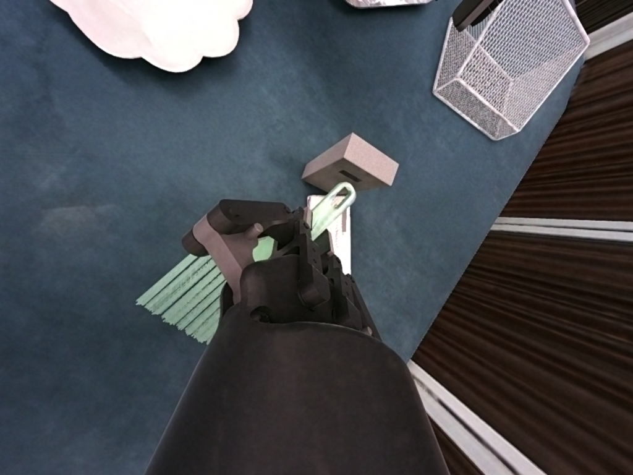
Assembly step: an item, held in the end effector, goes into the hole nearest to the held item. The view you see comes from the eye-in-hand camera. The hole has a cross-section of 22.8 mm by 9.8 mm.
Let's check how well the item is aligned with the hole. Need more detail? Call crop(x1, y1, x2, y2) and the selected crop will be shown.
crop(280, 140, 390, 250)
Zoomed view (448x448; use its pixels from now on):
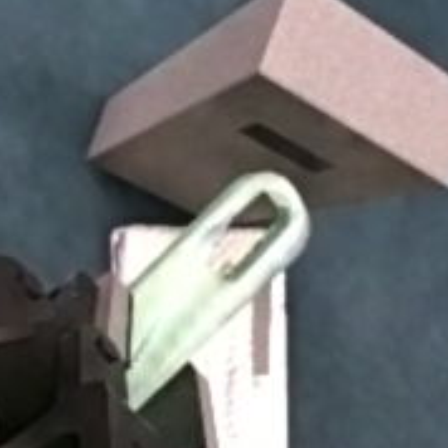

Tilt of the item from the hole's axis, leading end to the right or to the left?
Right

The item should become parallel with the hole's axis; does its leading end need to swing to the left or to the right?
Left

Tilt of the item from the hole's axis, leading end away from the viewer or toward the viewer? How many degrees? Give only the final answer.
4° away

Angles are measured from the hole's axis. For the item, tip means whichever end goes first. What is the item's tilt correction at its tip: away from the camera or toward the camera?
The tip needs 4° toward the camera.
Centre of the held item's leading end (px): (291, 193)
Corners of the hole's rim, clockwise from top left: (236, 130), (258, 122), (337, 167), (313, 173)
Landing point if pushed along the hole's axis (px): (305, 155)
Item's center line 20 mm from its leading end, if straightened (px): (262, 274)
